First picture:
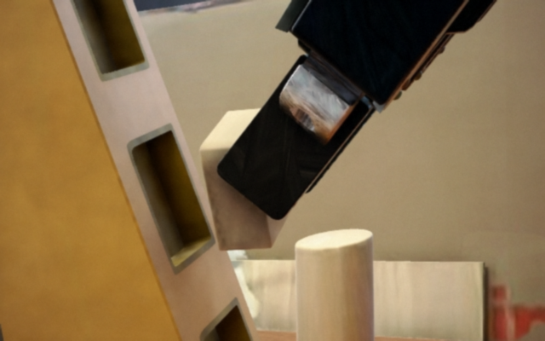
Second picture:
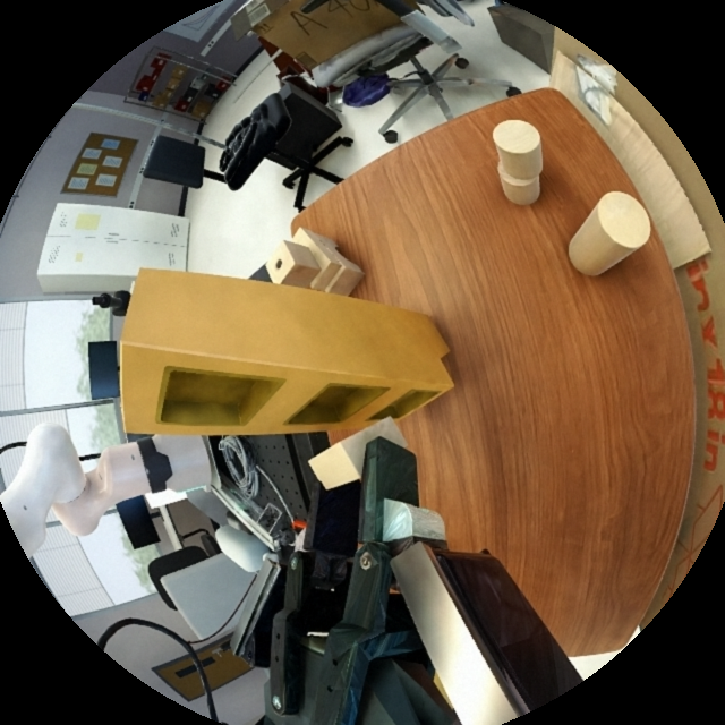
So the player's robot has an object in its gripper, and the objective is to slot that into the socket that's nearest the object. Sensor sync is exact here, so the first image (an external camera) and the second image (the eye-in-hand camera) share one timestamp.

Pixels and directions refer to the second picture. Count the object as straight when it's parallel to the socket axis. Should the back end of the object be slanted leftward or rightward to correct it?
It should be slanted leftward.
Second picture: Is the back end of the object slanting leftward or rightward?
It slants rightward.
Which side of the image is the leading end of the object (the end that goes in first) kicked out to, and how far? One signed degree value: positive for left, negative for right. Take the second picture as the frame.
9°
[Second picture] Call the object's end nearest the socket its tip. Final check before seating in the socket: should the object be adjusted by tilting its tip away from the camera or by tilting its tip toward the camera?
It should be adjusted by tilting its tip 10° away from the camera.
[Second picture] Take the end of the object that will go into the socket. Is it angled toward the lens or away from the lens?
Toward the lens
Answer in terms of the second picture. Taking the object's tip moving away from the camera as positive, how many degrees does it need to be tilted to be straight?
10°
